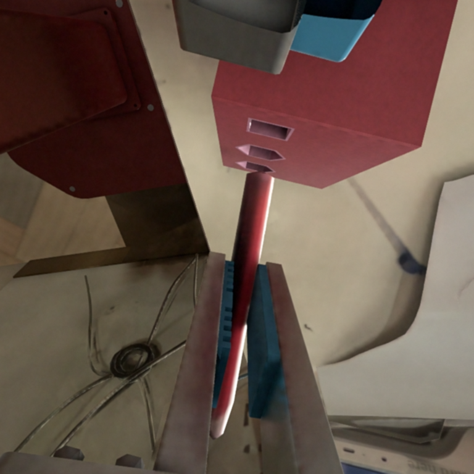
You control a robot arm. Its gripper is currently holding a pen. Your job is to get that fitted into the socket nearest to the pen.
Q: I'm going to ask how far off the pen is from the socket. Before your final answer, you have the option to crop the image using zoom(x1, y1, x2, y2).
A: zoom(180, 120, 350, 290)
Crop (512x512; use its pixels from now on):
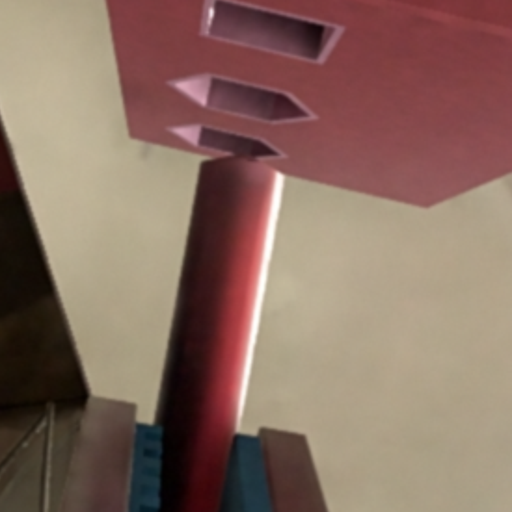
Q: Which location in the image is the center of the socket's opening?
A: (242, 100)
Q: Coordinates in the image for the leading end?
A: (244, 152)
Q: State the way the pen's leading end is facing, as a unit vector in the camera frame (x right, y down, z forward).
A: [0.18, -0.98, 0.02]
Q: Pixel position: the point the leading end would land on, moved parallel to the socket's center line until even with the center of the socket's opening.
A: (253, 114)
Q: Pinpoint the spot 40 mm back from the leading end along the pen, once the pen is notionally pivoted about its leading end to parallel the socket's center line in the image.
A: (170, 468)
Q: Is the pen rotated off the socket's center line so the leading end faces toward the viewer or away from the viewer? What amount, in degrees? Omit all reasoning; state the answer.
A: Away, 3°
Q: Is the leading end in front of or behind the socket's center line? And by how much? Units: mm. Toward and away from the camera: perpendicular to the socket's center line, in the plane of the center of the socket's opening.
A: Behind, 5.9 mm
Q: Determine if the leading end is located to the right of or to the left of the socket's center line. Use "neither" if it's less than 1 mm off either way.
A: Right
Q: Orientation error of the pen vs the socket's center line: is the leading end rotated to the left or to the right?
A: Left
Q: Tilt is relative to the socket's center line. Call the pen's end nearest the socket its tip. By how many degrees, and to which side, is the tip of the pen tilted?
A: 3° to the left
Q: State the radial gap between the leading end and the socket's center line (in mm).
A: 6.2 mm
